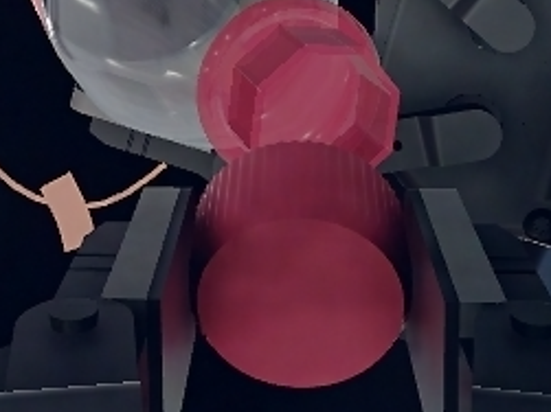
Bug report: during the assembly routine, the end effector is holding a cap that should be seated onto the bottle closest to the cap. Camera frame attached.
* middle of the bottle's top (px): [326, 119]
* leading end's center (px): [299, 231]
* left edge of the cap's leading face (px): [194, 222]
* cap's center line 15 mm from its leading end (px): [299, 300]
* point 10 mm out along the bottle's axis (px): [351, 141]
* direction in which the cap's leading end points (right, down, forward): [0.05, -0.35, 0.94]
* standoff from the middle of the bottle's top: 9 mm
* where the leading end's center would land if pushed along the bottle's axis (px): [280, 208]

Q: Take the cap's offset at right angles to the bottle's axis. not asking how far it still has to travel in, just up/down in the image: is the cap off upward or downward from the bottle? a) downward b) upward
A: a

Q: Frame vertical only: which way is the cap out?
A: Toward the bottom

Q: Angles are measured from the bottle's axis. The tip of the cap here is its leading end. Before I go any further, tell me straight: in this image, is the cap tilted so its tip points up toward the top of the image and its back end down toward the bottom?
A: Yes

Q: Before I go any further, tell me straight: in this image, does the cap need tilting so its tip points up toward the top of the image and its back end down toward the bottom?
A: No

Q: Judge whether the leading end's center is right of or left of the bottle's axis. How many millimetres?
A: left, 7 mm

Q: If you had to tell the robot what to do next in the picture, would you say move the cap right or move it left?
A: I'd say move it right.

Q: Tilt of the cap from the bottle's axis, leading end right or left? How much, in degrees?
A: right, 19°

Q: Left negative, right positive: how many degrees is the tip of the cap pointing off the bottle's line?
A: 19°
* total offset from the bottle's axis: 15 mm
